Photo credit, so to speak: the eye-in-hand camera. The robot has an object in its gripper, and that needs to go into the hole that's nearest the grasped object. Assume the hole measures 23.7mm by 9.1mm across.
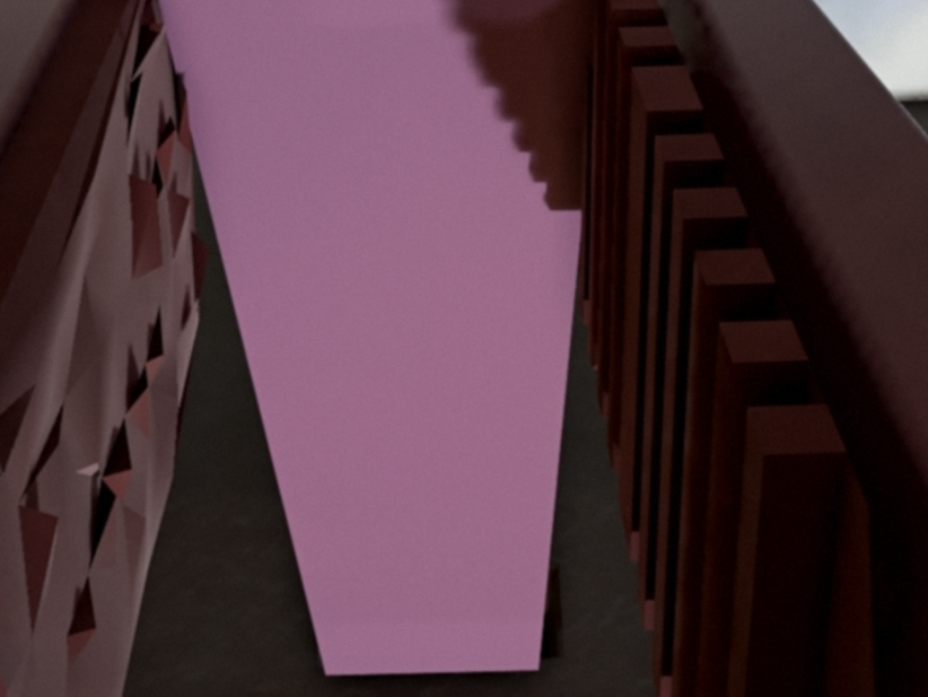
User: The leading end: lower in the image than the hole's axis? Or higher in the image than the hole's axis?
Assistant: Lower

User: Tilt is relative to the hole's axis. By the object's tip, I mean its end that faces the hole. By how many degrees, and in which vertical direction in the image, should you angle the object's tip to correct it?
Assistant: 7° up

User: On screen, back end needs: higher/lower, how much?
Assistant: Lower, 7°

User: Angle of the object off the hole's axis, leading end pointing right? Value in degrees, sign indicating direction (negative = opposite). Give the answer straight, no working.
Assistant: 1

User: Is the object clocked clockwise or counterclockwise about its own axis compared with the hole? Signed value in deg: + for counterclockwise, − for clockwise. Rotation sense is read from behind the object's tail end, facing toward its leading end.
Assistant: -1

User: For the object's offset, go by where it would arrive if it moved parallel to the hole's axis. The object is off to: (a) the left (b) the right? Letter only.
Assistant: a

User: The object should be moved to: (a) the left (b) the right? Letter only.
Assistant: b

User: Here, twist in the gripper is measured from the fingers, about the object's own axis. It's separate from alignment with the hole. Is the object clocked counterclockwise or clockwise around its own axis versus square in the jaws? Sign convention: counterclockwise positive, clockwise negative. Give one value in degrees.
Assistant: -1
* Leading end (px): (431, 645)
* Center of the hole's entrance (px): (440, 614)
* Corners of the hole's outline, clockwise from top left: (318, 572), (558, 562), (564, 657), (318, 667)
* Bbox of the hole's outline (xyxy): [318, 562, 564, 667]
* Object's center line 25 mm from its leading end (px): (424, 544)

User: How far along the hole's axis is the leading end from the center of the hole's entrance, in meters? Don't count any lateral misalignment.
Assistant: Can't tell exactly when looking along the axis: roughly 0.0000 to 0.0120 m. A look from the side would settle it.
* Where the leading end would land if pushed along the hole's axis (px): (432, 656)
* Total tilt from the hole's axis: 7°
